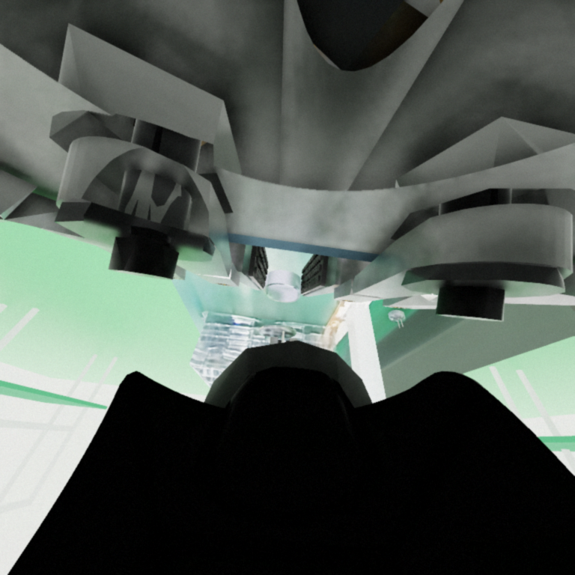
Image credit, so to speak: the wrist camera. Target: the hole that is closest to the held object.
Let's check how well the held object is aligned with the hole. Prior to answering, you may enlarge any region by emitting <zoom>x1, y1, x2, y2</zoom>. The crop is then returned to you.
<zoom>230, 260, 330, 360</zoom>
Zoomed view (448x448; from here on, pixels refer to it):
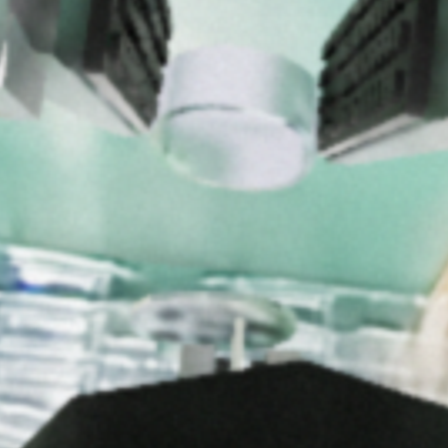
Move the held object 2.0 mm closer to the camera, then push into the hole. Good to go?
No. Swing the held object's tail end 3.7° left and 3.8° closer to the camera, pivoting on its leading end. Then make that move, and push it straight in.
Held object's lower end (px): [213, 318]
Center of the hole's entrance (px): [233, 149]
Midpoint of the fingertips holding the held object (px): [235, 406]
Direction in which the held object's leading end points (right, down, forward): [0.03, -0.83, 0.55]
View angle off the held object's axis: 68.5°
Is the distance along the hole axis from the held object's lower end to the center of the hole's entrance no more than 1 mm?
No
